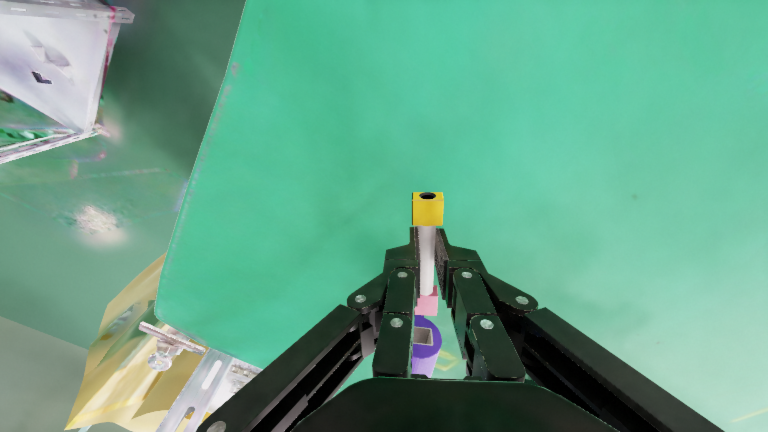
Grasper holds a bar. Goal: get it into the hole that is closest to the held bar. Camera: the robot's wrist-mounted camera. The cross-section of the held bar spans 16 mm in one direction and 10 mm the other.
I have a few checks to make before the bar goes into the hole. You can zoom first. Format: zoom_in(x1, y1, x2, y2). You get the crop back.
zoom_in(360, 230, 510, 380)
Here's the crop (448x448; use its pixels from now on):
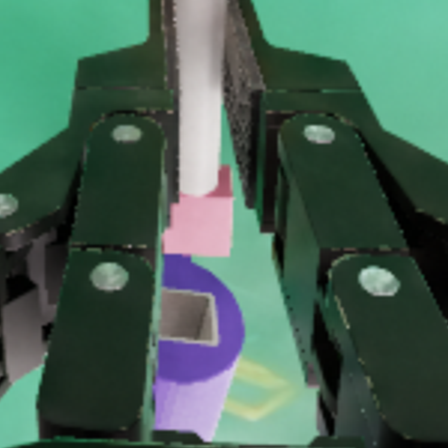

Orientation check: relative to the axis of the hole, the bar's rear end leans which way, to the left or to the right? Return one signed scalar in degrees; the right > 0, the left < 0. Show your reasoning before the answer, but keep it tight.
Leading end at (192, 238)
50 mm back along its center line: (197, 54)
If it were straight, that would be at (237, 59)
The difference has a component of 40.1 px to the left
At about 5.32 px/mm, that's 40.1 / 5.32 = 7.5 mm
Its rear end leans asin(7.5 / 50) = 9° that way, so its leading end points to the right
So: -9

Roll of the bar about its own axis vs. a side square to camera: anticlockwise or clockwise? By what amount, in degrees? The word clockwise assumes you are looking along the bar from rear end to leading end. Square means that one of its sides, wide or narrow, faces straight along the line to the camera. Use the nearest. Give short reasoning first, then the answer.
Across its leading end, its midline runs from (155, 236) to (228, 240)
Square to the camera, that would run from (155, 235) to (228, 241)
So it's rolled about 2° anticlockwise
So: anticlockwise, 2°

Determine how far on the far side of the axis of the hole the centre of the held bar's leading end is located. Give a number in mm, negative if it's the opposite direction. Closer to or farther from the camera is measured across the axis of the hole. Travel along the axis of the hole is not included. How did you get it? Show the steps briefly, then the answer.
Leading end at (192, 238), hole at (172, 314)
Gap along the axis ≈ 23.3 mm
Pushed straight in, it lands at (174, 306)
Its miss has a component of 8.2 px further from the camera
Scale that way ≈ 3.57 px/mm
Offset = 8.2 / 3.57 = 2.3 mm
So: 2.3
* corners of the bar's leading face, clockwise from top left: (156, 219), (227, 223), (230, 258), (155, 254)
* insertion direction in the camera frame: [-0.10, 0.85, 0.51]
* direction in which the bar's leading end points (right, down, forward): [0.05, 0.87, 0.49]
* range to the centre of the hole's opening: 21.5 cm
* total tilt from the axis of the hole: 9°
